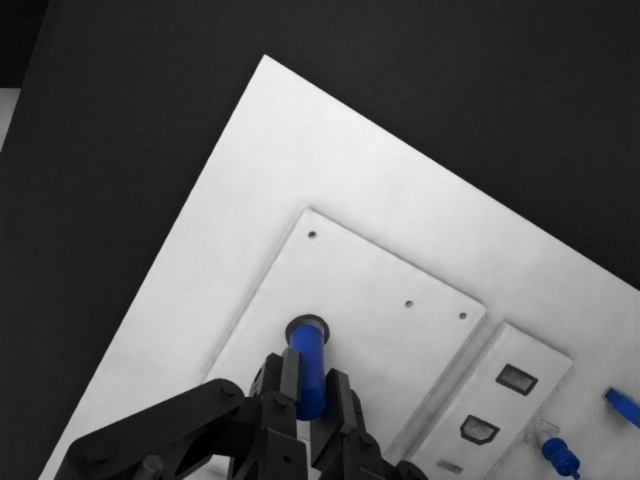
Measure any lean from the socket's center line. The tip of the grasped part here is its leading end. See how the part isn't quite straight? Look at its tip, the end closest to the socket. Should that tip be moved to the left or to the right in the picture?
Left
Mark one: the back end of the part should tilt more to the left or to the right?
right
